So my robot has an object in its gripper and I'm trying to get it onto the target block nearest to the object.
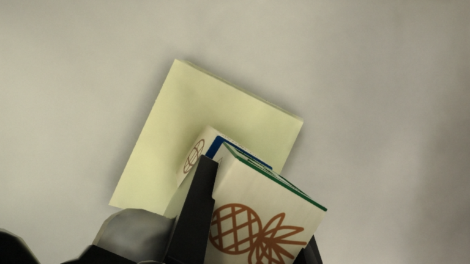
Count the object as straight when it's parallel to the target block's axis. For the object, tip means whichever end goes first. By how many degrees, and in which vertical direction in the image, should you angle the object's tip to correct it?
6° up
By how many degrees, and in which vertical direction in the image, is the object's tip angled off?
6° down
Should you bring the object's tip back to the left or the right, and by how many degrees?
The left, 6°
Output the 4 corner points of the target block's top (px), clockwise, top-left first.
(218, 134), (274, 167), (238, 225), (178, 198)
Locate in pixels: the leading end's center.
(235, 194)
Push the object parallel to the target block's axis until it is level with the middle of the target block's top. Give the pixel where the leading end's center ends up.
(228, 183)
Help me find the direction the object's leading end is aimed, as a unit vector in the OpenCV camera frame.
[-0.16, -0.09, 0.98]
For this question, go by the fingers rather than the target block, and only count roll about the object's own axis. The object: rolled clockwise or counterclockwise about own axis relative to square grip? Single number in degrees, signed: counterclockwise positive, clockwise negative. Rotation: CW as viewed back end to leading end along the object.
-1
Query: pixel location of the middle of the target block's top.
(228, 182)
